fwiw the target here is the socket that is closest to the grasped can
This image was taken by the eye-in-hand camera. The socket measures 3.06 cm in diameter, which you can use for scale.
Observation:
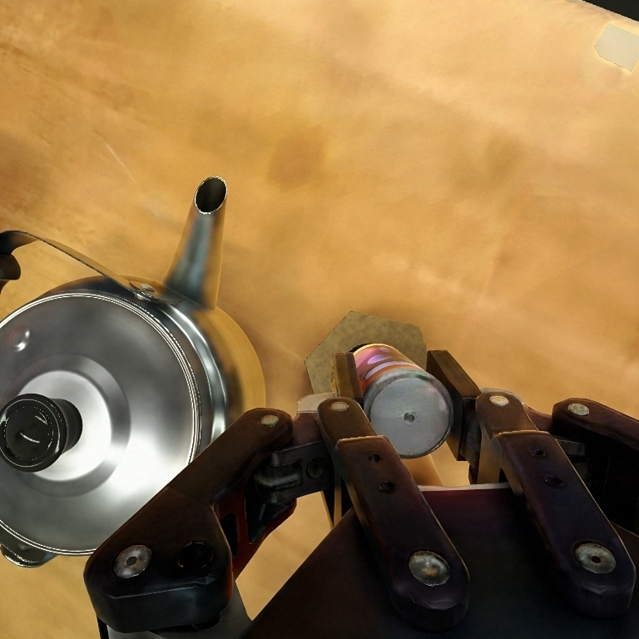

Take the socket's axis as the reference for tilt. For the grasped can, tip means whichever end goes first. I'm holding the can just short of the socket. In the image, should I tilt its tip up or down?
Down
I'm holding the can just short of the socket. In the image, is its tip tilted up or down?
Up
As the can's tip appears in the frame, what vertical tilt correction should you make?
Tip tilted down
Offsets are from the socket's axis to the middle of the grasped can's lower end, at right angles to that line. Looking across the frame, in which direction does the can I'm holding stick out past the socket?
To the right.
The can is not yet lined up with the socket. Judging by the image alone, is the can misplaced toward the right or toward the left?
Toward the right
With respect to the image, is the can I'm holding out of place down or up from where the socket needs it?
up
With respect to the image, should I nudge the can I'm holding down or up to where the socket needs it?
down
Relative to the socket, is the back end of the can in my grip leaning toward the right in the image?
Yes
